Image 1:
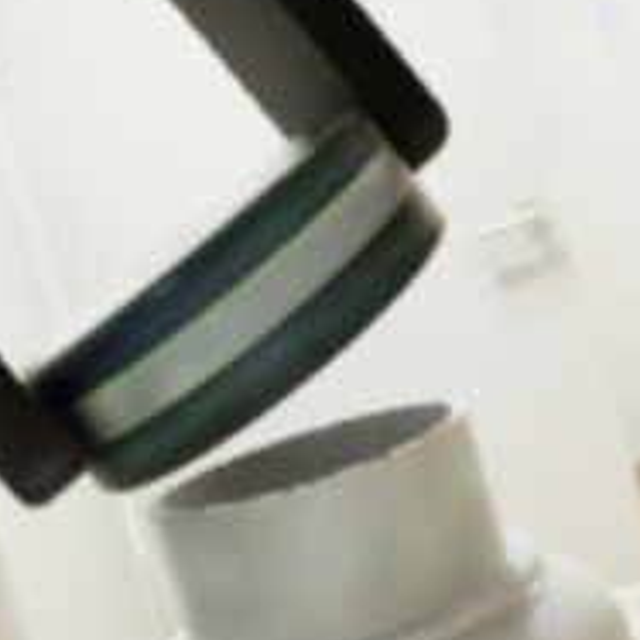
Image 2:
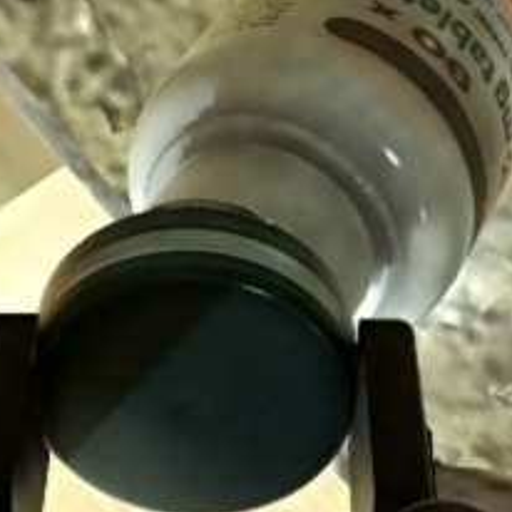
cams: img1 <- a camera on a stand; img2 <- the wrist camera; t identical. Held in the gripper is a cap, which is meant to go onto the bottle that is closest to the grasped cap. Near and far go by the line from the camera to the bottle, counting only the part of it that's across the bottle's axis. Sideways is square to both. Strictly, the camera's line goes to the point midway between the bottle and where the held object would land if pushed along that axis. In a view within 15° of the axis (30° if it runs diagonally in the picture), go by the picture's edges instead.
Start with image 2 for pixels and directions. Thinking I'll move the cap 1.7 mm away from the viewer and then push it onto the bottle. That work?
No. Tilt the cap's back end 18° to the left and 10° away from the viewer, pivoting on its leading end. Then make that move, and push it straight on.
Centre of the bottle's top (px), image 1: (305, 455)
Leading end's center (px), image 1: (273, 353)
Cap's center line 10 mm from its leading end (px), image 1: (207, 268)
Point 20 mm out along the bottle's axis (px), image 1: (239, 251)
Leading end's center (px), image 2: (195, 336)
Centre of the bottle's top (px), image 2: (223, 301)
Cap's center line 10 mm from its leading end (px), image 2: (190, 387)
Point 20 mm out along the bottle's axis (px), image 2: (160, 392)
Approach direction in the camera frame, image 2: [0.42, -0.60, 0.68]
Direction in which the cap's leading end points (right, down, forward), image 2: [0.07, -0.65, 0.75]
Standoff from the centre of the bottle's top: 10.1 mm
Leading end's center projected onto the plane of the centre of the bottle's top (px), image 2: (226, 292)
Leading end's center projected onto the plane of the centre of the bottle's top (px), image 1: (306, 457)
